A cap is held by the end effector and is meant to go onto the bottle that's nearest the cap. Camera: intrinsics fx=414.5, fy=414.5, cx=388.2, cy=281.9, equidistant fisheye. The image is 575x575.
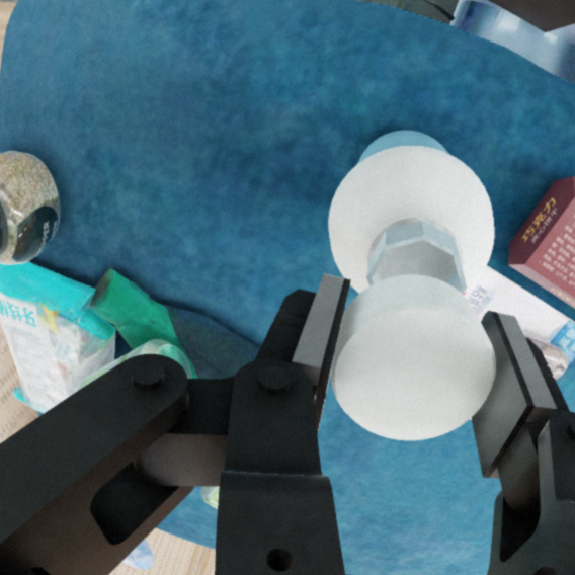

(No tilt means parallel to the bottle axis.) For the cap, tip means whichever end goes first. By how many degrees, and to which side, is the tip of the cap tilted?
3° to the left
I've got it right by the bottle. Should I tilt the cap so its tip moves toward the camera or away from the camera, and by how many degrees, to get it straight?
Tip toward the camera, 6°
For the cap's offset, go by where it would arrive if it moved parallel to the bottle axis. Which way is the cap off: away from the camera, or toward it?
away
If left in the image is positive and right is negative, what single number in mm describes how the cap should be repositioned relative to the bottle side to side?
-3.2 mm
